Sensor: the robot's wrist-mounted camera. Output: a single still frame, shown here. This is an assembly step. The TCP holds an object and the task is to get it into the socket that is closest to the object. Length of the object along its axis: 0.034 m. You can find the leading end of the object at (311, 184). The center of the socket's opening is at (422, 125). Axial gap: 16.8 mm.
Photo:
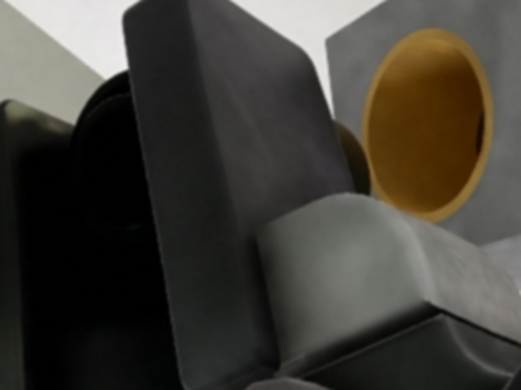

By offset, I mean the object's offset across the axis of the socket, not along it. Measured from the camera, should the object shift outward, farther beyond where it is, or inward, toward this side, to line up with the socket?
Outward

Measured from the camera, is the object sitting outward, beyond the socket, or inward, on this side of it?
Inward

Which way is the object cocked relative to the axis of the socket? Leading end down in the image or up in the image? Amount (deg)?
down, 1°

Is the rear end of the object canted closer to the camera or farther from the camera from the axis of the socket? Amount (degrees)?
closer, 23°

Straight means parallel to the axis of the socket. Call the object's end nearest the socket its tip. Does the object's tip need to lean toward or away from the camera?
It needs to lean toward the camera.

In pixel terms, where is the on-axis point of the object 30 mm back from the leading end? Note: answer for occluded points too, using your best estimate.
(147, 169)

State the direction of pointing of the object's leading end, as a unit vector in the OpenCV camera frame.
[0.62, 0.09, 0.78]

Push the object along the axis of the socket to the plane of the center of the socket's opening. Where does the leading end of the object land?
(419, 193)

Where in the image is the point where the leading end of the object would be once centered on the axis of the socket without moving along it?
(315, 112)
